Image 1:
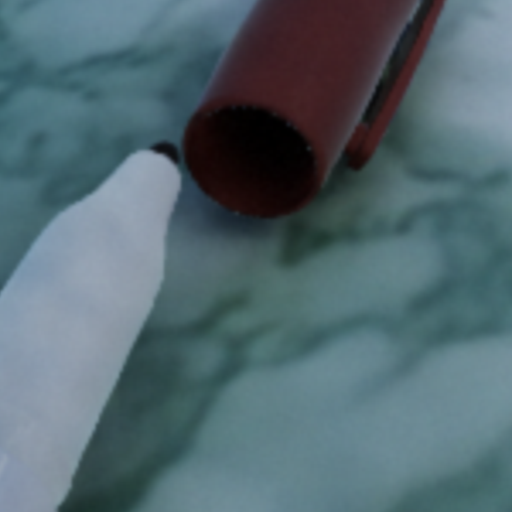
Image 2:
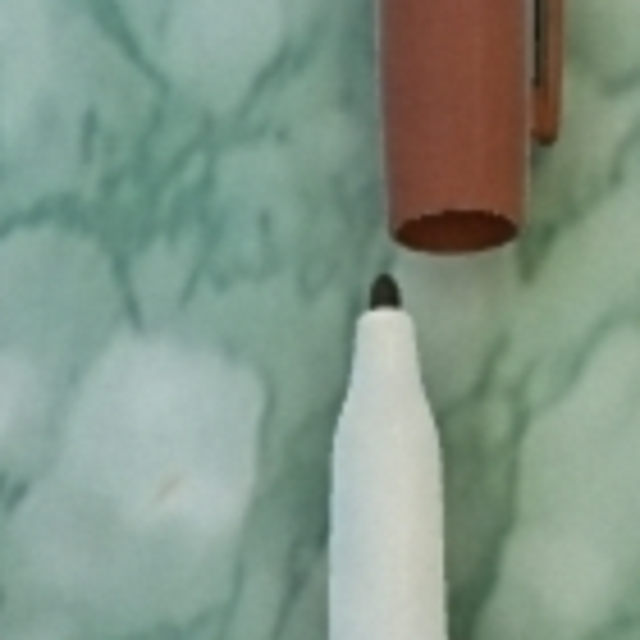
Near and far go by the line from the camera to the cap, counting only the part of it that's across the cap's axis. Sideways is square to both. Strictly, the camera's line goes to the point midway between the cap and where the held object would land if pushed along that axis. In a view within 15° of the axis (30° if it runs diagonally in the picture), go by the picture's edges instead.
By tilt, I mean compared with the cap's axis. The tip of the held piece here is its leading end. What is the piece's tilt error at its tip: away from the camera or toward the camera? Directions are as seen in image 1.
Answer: The tip is off by 3° away from the camera.

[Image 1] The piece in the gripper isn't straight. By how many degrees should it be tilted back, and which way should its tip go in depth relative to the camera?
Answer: 3°, tip toward the camera

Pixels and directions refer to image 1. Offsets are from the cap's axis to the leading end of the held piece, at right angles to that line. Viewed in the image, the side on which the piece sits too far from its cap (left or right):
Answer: Left

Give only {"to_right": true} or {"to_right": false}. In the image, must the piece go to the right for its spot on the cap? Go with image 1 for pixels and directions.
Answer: {"to_right": true}

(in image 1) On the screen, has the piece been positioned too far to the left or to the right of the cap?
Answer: It has been positioned too far to the left.
